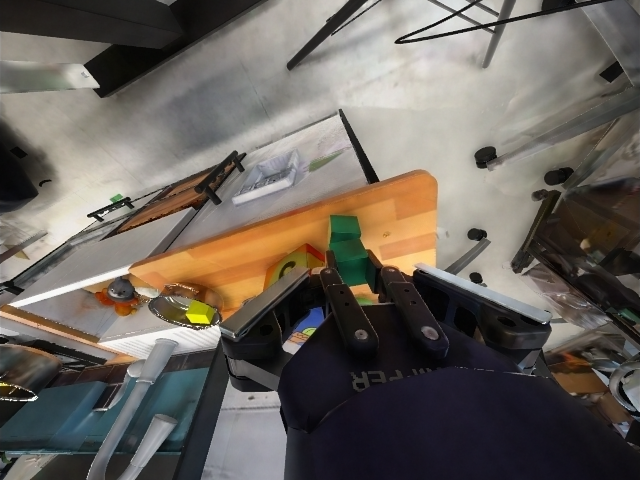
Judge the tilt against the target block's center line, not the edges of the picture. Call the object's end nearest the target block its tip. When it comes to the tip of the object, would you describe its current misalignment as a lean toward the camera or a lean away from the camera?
Away

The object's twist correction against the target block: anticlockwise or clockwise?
The twist correction is clockwise.

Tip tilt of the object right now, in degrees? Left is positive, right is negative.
+6.1°

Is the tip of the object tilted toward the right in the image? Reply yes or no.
no

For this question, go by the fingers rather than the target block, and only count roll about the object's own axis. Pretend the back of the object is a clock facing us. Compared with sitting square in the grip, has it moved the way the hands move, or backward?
It has moved backward, 8.8°.

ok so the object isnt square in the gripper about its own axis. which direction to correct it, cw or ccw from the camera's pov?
cw
